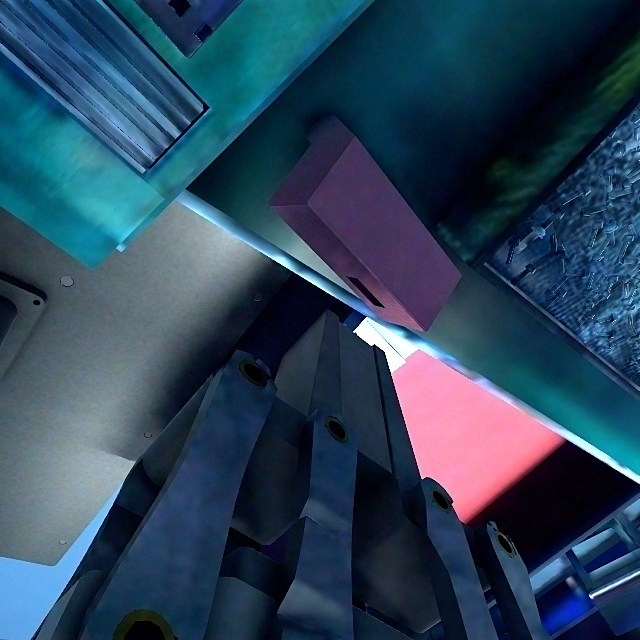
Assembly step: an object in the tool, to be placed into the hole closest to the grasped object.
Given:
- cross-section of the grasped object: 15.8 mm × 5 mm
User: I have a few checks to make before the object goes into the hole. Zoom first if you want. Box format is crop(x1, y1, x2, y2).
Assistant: crop(310, 240, 410, 340)
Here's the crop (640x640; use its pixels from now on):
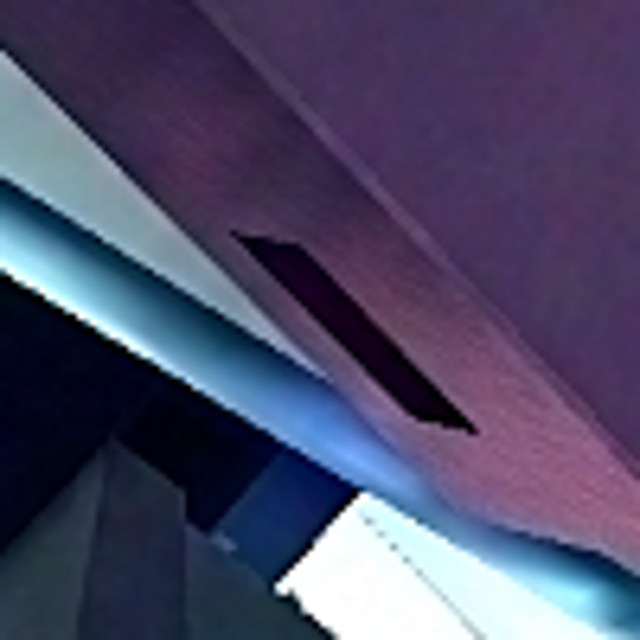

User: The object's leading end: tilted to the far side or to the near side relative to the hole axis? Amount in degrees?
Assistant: 4° to the near side

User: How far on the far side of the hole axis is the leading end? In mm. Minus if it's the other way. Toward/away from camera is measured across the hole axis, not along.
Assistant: 0

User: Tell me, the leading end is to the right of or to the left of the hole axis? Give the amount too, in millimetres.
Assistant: 0 mm

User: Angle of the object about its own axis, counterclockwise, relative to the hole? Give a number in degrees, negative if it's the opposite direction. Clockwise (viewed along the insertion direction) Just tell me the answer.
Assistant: 7

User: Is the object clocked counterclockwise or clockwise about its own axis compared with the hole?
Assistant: Counterclockwise

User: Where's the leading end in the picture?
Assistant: (226, 538)

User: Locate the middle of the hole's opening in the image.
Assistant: (357, 335)

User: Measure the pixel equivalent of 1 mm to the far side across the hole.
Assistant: 5.7

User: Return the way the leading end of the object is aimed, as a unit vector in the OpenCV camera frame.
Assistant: [0.57, -0.81, 0.13]

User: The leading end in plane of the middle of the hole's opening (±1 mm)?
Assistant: No

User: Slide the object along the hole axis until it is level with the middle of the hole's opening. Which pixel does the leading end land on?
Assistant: (359, 337)

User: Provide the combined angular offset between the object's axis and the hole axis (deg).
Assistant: 4
